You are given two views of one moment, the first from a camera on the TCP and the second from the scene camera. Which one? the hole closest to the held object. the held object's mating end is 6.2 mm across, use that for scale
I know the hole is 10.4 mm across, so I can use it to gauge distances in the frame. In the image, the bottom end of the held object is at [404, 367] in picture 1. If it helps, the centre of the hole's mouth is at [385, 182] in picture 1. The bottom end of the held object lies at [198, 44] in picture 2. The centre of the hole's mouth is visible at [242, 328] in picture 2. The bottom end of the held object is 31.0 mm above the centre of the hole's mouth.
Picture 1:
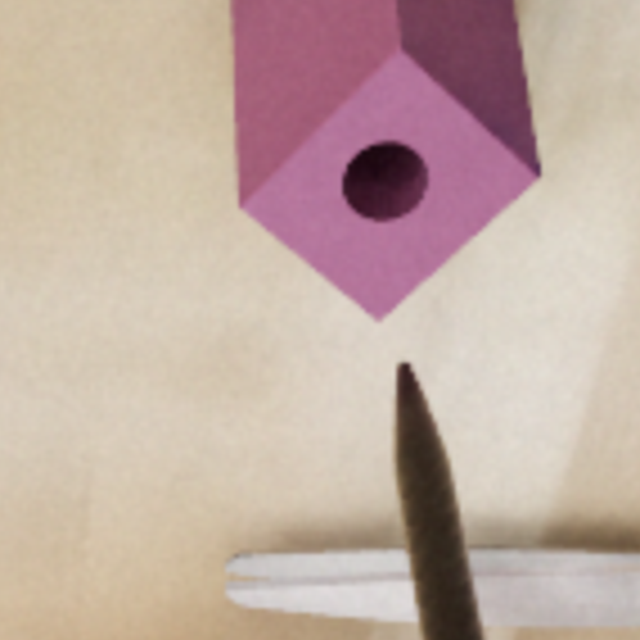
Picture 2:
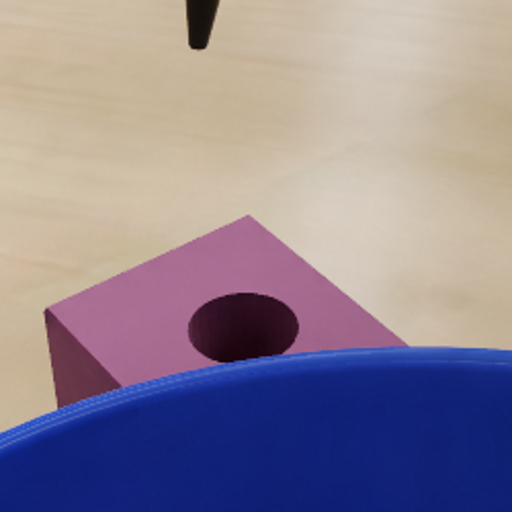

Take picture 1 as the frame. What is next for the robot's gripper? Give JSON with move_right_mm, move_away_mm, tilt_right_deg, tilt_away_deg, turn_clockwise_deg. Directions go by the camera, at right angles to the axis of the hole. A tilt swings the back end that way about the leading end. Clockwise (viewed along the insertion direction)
{"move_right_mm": -0.2, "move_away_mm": -3.0, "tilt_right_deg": -2, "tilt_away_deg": 7, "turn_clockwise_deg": 0}
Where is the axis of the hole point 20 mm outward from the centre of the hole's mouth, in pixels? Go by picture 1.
[395, 285]
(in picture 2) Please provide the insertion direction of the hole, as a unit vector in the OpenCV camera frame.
[0.15, 0.70, 0.70]
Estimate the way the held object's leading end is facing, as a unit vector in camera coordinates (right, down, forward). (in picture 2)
[0.04, 0.66, 0.75]
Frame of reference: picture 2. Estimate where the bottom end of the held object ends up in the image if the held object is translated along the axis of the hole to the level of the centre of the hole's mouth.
[211, 328]
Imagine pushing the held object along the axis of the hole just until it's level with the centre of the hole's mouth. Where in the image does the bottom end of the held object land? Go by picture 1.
[388, 203]
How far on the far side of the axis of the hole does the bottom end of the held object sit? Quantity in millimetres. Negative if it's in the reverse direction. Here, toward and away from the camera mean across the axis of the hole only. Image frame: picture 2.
0.2
